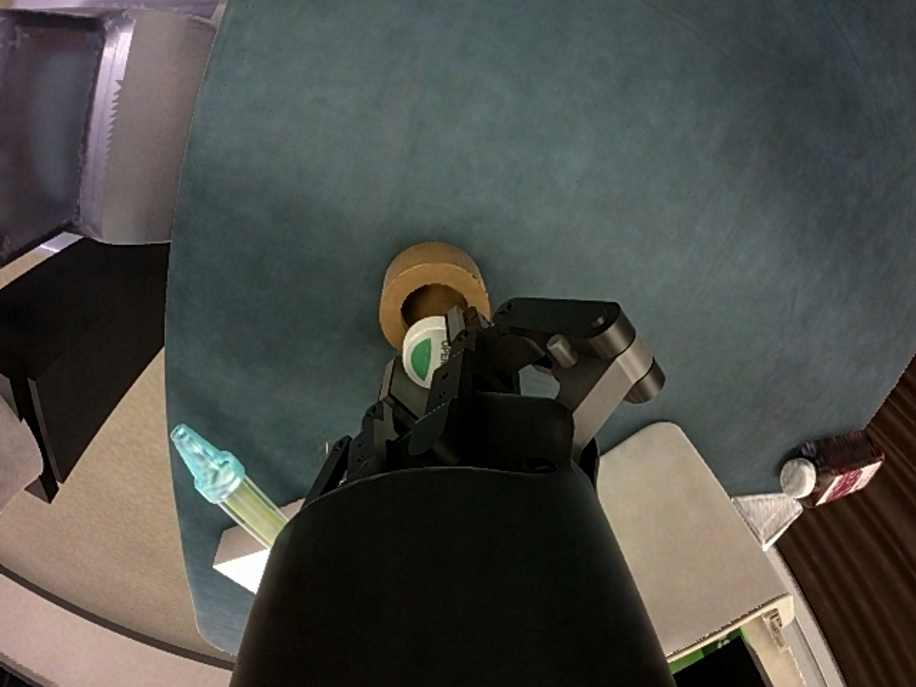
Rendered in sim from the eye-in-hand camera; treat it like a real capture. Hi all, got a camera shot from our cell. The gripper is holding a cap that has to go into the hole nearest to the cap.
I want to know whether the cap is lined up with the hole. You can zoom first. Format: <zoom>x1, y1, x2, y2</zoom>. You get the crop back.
<zoom>280, 240, 500, 460</zoom>
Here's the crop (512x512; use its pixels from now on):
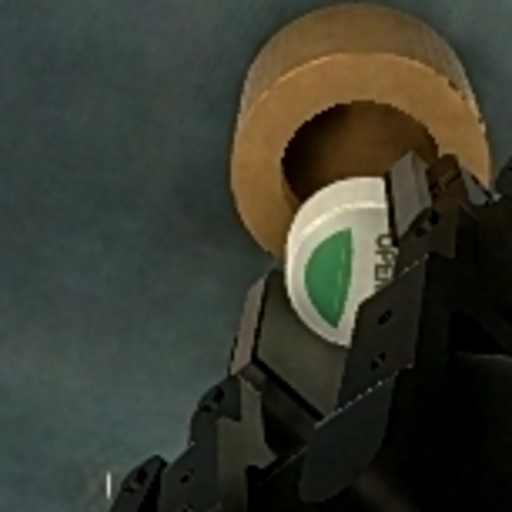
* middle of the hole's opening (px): [361, 176]
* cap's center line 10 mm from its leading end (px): [366, 271]
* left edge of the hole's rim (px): [280, 183]
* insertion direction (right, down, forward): [-0.09, -0.51, 0.86]
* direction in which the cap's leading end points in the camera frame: [-0.07, -0.39, 0.92]
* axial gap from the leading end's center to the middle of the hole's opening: 4 mm
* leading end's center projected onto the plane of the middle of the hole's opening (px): [363, 239]

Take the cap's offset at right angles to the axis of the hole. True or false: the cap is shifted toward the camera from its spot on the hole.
False

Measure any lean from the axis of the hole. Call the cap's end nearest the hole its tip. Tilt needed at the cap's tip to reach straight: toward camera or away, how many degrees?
Toward, 8°

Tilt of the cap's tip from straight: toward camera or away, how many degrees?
Away, 8°
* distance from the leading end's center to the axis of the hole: 14 mm
